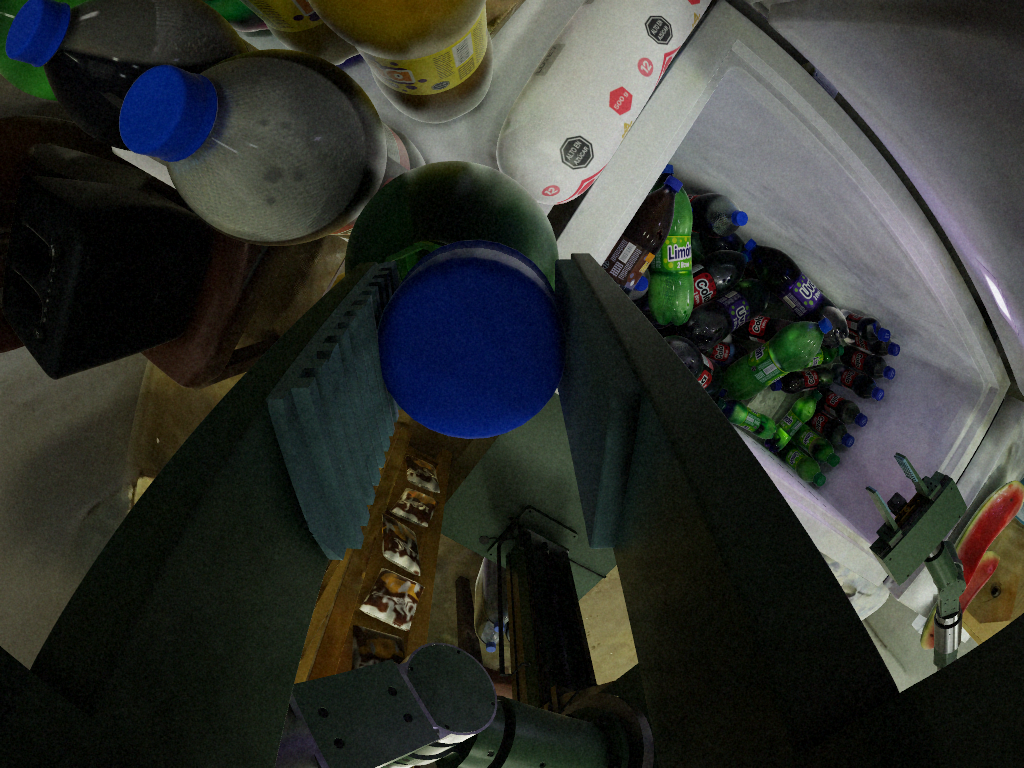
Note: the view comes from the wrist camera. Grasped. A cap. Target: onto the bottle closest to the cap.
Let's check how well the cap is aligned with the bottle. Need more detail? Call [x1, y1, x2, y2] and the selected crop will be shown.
[250, 150, 600, 500]
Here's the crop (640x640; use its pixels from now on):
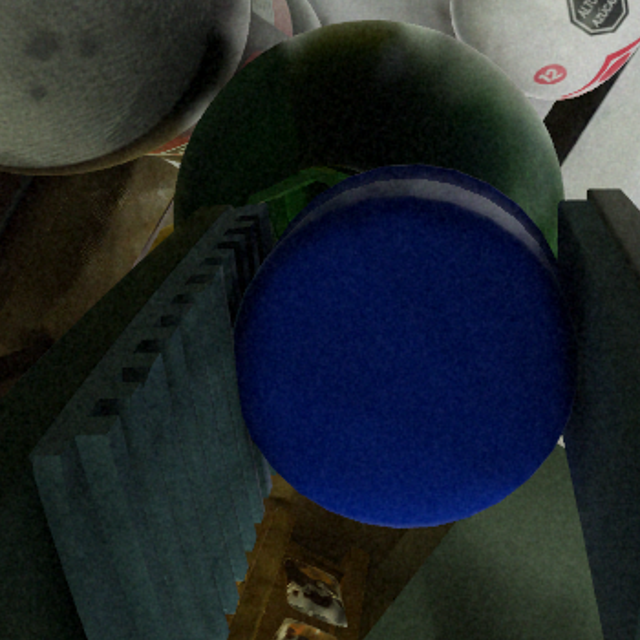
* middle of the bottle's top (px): (313, 257)
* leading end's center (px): (412, 318)
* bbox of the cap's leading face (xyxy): [262, 164, 565, 458]
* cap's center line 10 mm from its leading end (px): (407, 348)
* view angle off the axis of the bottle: 11°
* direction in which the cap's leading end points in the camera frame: [-0.03, -0.39, 0.92]
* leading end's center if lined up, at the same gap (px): (262, 297)
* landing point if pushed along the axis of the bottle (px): (421, 273)

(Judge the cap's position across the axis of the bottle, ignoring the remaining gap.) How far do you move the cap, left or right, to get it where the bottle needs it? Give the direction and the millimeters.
15.4 mm left

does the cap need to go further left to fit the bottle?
yes

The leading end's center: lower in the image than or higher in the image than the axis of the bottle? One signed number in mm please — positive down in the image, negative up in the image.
2.5

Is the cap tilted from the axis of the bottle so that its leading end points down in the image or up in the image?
up

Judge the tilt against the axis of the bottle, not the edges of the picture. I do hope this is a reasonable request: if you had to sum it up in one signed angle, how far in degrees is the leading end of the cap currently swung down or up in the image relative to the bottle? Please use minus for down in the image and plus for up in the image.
+5°
